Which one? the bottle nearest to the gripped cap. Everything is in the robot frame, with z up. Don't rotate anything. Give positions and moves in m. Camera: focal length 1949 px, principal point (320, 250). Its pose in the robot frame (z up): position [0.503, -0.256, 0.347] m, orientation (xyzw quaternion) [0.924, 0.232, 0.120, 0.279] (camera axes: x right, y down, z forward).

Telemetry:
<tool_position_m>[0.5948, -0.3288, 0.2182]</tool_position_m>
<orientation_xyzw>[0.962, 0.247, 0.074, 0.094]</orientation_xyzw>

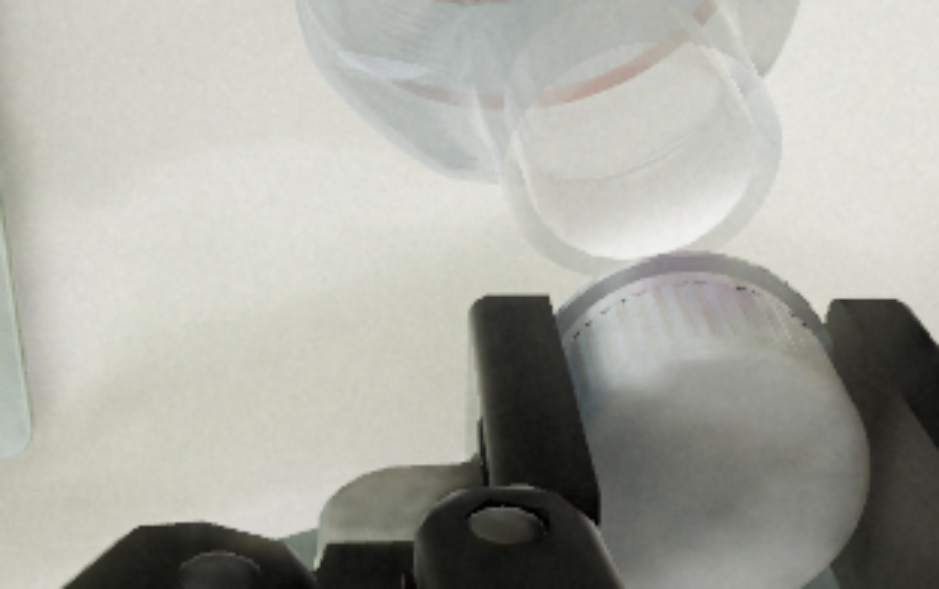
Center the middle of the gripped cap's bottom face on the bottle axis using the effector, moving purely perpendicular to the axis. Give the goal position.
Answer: [0.5928, -0.3214, 0.2182]
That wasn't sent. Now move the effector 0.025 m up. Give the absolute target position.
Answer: [0.5948, -0.3288, 0.2432]
